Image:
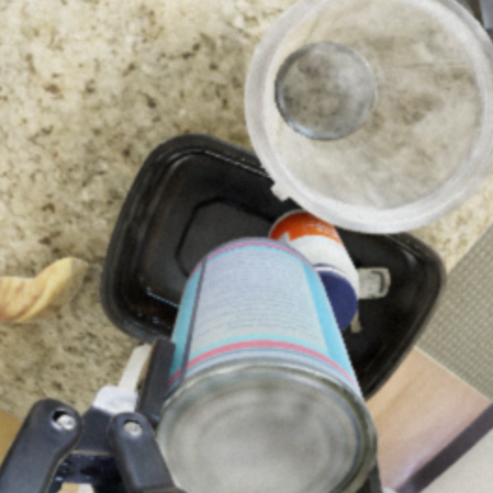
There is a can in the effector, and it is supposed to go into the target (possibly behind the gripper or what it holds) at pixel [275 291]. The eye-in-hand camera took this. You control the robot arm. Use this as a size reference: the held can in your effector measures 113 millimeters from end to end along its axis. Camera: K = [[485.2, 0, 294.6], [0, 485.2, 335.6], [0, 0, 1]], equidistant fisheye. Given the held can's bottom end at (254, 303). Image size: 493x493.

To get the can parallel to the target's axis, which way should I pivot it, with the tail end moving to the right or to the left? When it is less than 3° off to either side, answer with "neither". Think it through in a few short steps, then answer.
Leading end at (254, 303)
50 mm back along its center line: (256, 355)
If it were straight, that would be at (255, 356)
The difference has a component of 0.9 px to the right
At about 2.37 px/mm, that's 0.9 / 2.37 = 0.4 mm
Its tail end leans asin(0.4 / 50) = 0° that way
So: neither
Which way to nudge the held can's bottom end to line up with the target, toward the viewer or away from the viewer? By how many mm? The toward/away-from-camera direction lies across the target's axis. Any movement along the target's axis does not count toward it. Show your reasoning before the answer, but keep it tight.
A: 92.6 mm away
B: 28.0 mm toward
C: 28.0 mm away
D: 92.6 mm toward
Leading end at (254, 303), target at (275, 291)
Gap along the axis ≈ 71.1 mm
Pushed straight in, it lands at (252, 253)
Its miss has a component of 39.2 px toward the viewer
Scale that way ≈ 1.4 px/mm
Offset = 39.2 / 1.4 = 28.0 mm
So: C
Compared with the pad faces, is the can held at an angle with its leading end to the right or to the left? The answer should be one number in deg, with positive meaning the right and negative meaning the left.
0
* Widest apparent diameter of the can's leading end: 139 px
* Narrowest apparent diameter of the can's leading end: 125 px
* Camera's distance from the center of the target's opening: 32.4 cm
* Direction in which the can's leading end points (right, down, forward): [-0.09, -0.50, 0.86]
